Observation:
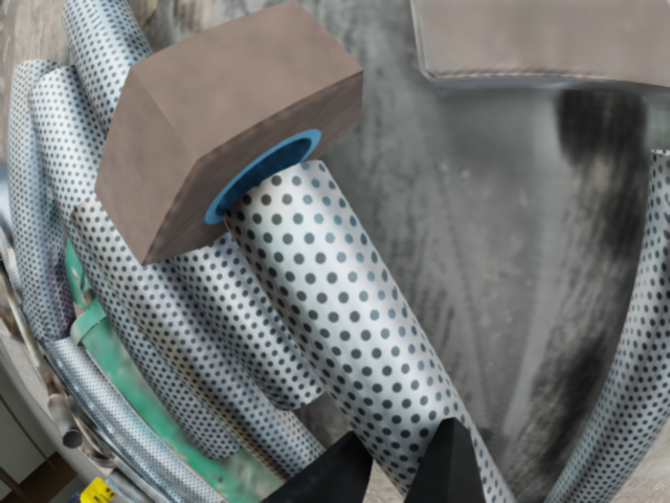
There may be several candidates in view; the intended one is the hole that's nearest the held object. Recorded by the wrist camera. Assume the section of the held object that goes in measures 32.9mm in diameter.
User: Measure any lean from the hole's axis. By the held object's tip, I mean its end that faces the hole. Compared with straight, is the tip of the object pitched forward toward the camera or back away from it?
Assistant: The tip is pitched back away from the camera.

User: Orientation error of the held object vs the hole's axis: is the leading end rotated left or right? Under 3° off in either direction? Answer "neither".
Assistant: Right

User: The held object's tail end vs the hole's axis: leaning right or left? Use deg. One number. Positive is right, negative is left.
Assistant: -8
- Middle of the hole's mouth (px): (264, 178)
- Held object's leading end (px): (274, 193)
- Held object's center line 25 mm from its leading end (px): (318, 269)
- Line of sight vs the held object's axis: 76°
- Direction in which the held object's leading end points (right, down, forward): [-0.51, -0.86, 0.00]
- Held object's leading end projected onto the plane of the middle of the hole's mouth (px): (264, 180)
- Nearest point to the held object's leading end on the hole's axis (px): (274, 191)
